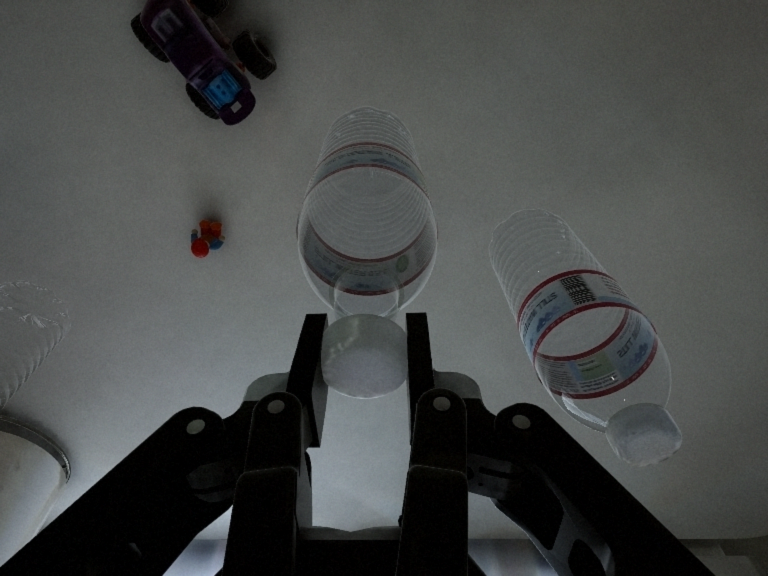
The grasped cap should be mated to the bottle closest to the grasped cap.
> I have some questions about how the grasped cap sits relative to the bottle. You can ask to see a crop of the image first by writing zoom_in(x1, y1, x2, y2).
zoom_in(290, 270, 450, 430)
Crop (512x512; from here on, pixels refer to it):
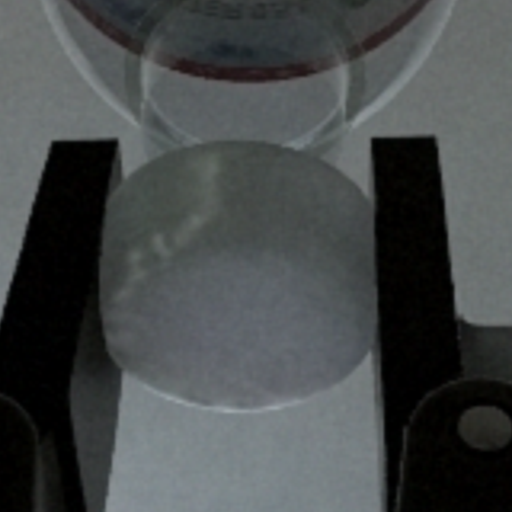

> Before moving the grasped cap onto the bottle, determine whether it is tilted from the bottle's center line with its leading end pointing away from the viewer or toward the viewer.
toward

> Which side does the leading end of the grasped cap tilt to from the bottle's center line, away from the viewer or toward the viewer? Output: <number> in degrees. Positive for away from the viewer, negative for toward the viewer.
-7

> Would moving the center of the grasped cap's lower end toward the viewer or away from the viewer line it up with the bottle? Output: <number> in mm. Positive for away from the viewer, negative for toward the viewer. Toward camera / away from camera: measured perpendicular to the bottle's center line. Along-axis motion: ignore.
-2.6

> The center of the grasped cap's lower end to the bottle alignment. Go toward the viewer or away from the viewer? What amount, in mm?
2.6 mm toward
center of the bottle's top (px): [242, 131]
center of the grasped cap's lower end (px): [240, 240]
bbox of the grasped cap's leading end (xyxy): [99, 136, 380, 331]
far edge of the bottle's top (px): [239, 213]
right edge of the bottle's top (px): [346, 135]
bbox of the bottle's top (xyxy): [140, 43, 346, 212]
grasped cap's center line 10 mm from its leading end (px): [237, 316]
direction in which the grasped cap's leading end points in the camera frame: [0.00, -0.64, 0.77]
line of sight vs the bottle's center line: 35°
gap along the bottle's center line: 15.4 mm
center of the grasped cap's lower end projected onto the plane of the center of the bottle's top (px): [243, 150]
